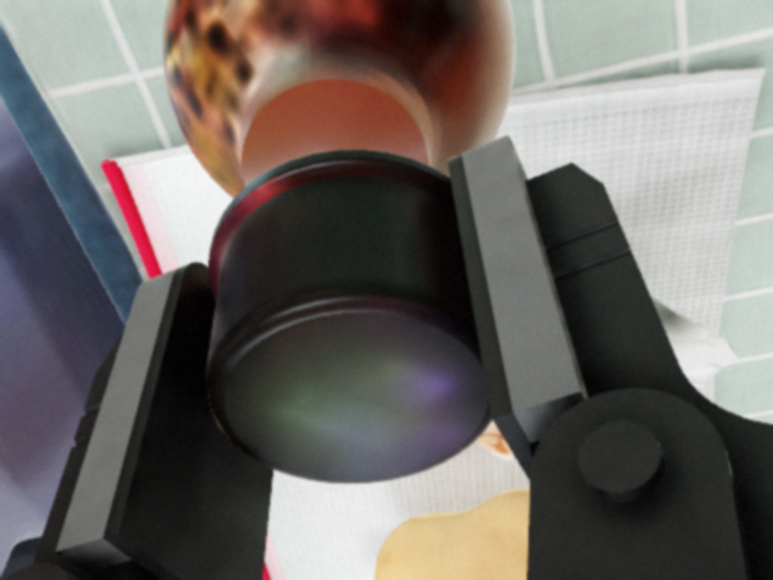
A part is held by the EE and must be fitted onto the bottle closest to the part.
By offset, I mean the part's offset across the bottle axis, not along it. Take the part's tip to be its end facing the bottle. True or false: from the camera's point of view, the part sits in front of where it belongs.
False

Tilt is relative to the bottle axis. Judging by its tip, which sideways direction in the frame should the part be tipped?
Right

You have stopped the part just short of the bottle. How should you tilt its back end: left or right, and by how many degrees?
Left, 2°

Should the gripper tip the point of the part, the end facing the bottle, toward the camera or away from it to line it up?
Away from it

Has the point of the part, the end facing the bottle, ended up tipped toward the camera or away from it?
Toward the camera

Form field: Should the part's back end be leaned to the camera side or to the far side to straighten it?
The back end should be leaned 7° to the camera side.

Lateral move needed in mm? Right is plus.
-3 mm

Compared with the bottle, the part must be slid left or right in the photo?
Left

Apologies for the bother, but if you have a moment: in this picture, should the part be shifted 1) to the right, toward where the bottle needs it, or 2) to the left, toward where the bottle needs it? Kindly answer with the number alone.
2
